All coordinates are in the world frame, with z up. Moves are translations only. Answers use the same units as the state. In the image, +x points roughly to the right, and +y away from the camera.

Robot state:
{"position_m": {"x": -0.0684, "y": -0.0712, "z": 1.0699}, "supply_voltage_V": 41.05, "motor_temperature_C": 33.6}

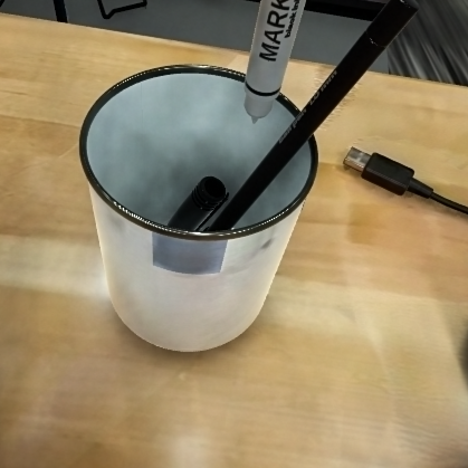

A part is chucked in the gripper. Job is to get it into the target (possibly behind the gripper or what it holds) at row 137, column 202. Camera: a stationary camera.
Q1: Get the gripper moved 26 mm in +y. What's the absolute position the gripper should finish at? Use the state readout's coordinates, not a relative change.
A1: {"x": -0.0684, "y": -0.0452, "z": 1.0699}
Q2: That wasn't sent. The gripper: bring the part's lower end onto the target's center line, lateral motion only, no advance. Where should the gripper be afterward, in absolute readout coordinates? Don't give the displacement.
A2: {"x": -0.0848, "y": -0.0758, "z": 1.0699}
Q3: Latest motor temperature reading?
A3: 33.6 C
